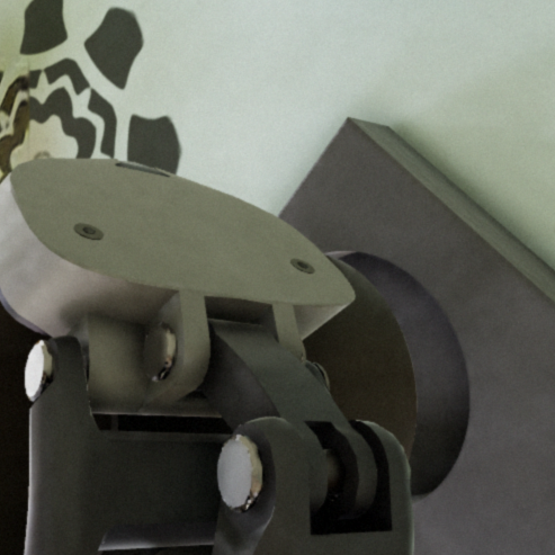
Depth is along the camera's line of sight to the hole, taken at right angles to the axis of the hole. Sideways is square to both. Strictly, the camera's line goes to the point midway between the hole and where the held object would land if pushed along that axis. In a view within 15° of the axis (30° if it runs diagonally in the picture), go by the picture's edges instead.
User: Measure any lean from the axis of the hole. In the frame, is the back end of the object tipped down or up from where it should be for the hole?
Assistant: up
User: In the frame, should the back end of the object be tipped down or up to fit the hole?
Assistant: down
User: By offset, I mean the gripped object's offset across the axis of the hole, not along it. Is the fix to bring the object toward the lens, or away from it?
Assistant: Away from the lens, 5.8 mm.
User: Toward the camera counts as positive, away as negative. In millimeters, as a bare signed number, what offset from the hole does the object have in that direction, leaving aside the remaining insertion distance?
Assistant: 5.8
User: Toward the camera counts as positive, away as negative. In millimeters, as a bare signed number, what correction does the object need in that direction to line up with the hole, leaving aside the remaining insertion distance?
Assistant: -5.8
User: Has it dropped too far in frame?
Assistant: No
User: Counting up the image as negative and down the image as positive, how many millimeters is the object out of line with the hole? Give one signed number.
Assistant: -0.6 mm
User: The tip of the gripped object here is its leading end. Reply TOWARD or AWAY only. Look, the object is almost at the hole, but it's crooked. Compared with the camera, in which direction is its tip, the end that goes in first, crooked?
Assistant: TOWARD
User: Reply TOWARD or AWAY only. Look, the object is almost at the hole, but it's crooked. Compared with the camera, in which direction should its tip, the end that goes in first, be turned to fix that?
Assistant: AWAY
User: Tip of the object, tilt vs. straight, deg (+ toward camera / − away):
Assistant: 10°
